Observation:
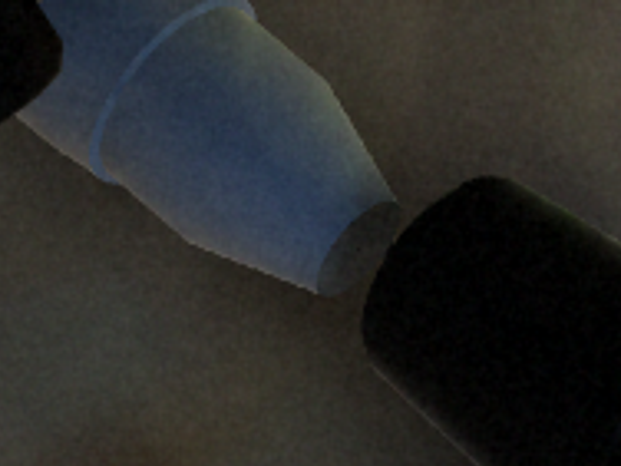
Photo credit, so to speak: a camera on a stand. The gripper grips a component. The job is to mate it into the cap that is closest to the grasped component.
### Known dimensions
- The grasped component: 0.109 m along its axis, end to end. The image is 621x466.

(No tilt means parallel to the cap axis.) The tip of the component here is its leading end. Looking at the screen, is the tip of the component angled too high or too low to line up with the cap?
Too low
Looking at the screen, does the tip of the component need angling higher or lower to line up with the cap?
Higher
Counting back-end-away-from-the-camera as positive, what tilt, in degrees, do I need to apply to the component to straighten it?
8.0 degrees
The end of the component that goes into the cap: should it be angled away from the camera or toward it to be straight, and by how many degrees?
Toward the camera, 8.0°
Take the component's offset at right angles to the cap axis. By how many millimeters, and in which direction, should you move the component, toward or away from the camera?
1.0 mm away from the camera
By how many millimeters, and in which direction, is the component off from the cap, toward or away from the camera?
1.0 mm toward the camera
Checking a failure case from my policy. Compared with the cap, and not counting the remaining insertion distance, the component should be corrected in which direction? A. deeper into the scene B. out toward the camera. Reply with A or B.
A
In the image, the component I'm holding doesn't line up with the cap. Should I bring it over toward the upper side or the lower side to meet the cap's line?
upper
